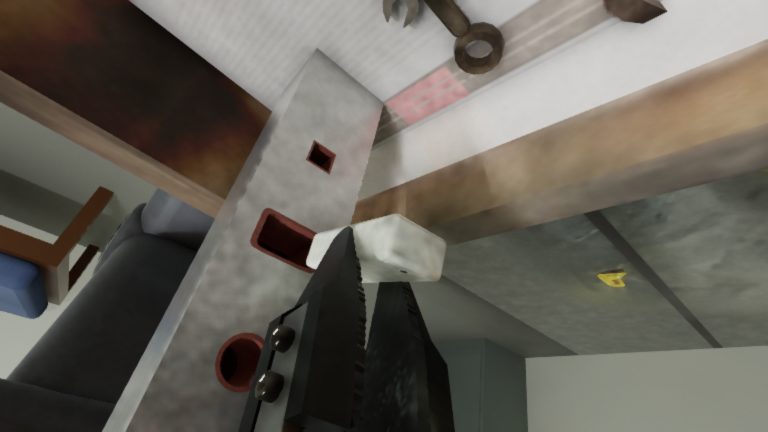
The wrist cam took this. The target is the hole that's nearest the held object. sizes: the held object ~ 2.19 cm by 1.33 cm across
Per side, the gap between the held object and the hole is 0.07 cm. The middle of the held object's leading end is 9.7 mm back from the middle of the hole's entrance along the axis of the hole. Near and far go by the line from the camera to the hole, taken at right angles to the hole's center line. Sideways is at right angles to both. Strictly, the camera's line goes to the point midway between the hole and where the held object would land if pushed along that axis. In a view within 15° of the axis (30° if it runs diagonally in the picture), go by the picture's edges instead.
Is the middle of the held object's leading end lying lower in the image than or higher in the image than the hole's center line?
lower
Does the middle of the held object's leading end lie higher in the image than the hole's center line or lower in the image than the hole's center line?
lower
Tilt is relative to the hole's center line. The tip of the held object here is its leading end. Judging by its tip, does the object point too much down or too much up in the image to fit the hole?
up
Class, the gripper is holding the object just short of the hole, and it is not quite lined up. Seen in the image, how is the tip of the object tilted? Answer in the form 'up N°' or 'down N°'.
up 8.1°
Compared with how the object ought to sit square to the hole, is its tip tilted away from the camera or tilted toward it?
Away from the camera
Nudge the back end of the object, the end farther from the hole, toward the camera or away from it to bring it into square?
Away from it
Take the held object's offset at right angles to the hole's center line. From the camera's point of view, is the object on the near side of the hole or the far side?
The far side.
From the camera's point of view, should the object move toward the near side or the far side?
Toward the near side.
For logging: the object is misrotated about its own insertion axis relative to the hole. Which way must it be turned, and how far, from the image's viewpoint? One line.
clockwise 4.3 degrees
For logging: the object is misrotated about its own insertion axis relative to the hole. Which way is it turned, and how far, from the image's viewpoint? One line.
counterclockwise 4.3 degrees
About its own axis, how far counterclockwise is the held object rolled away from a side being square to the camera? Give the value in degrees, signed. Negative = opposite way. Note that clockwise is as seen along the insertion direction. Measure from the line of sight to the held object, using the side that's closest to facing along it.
-26.7
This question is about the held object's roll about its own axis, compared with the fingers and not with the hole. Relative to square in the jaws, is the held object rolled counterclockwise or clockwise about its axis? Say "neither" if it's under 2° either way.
counterclockwise
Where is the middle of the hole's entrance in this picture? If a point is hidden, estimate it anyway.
(290, 241)
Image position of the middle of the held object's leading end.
(333, 258)
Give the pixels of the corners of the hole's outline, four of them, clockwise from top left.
(269, 211), (320, 238), (310, 270), (254, 244)
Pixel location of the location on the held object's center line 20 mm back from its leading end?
(363, 255)
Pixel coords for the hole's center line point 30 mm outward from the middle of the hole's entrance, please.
(331, 215)
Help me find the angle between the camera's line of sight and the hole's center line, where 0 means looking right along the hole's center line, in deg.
30.7°
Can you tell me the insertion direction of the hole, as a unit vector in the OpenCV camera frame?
[-0.63, 0.33, 0.70]
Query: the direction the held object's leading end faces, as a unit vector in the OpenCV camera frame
[-0.62, 0.16, 0.77]
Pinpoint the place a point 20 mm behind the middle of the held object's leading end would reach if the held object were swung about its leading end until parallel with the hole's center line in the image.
(364, 244)
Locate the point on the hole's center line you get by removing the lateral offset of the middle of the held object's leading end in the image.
(301, 233)
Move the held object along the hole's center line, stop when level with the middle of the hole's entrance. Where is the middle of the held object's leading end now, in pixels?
(320, 264)
